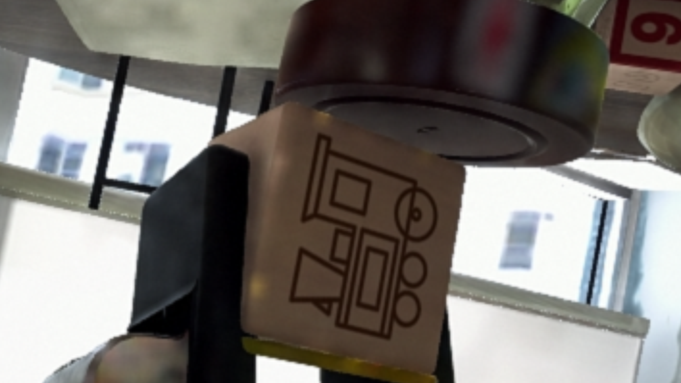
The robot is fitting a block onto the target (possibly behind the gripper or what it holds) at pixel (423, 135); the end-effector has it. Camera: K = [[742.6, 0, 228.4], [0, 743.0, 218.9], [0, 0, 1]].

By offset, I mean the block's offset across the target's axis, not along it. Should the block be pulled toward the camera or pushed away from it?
pushed
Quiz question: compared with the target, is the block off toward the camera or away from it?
Toward it
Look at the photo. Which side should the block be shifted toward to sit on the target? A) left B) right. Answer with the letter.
B
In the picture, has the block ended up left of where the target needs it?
Yes
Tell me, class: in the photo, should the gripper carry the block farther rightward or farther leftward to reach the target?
It should carry it farther rightward.
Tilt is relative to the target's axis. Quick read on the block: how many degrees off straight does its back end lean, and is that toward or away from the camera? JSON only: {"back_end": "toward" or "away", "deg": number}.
{"back_end": "toward", "deg": 5}
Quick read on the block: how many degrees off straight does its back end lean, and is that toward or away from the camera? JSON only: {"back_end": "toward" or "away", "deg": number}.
{"back_end": "toward", "deg": 5}
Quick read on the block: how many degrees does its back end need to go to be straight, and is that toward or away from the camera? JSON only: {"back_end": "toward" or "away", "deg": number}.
{"back_end": "away", "deg": 5}
